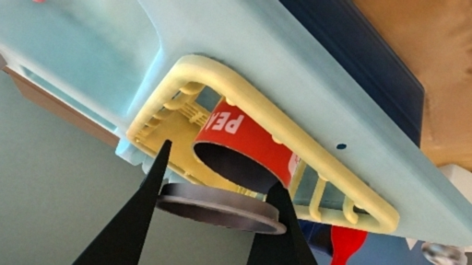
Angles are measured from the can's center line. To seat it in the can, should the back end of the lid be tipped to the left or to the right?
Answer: left

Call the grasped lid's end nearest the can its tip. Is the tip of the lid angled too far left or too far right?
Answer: Too far left

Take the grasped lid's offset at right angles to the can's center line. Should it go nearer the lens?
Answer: No

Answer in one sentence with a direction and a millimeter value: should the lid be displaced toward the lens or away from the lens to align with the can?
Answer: It should be displaced 18.2 mm away from the lens.
